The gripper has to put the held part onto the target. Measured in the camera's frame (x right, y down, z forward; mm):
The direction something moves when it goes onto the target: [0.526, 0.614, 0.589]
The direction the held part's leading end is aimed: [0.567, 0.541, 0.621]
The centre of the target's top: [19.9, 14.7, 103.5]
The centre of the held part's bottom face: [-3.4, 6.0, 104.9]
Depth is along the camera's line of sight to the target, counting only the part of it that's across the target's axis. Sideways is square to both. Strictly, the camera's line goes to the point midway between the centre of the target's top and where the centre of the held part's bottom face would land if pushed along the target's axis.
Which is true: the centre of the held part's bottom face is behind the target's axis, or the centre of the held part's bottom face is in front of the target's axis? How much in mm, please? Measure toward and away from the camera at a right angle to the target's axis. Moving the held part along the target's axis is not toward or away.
Behind, 14.0 mm
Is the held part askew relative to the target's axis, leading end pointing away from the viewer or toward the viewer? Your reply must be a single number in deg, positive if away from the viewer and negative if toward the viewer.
2
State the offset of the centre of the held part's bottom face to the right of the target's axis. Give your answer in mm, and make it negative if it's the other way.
-11.9
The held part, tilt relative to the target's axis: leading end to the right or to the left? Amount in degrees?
Right, 5°
